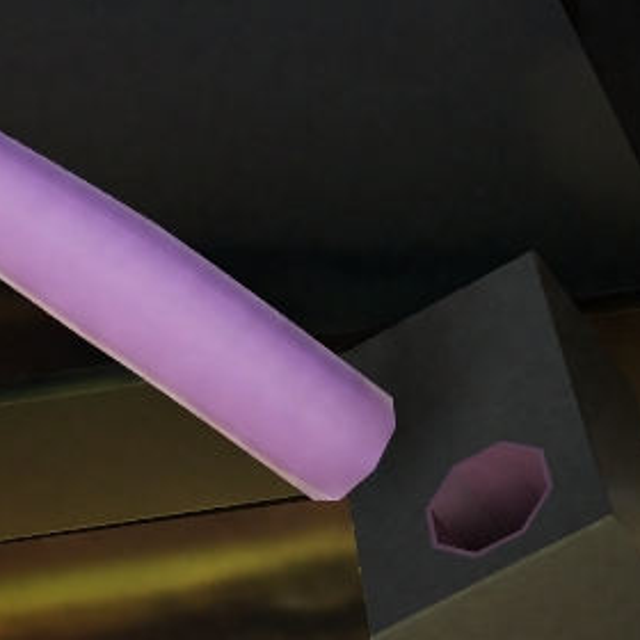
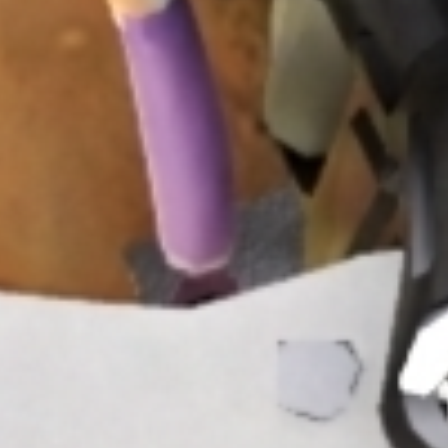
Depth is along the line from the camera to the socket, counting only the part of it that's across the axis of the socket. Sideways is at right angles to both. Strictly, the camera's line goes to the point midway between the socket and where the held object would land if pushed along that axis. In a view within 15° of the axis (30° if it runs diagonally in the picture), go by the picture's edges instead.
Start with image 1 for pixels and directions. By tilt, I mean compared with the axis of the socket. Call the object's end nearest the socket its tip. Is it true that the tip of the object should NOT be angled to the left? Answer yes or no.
no

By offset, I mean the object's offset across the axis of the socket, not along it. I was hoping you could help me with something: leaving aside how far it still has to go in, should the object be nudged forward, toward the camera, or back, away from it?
forward

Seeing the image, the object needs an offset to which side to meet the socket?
The right

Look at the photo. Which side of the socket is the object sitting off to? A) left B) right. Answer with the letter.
A

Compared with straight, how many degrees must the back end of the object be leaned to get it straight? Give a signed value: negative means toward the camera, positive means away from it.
-9°

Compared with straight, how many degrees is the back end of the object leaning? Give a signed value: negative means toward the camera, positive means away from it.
+9°

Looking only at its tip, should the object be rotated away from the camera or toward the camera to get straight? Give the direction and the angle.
Away from the camera, 9°
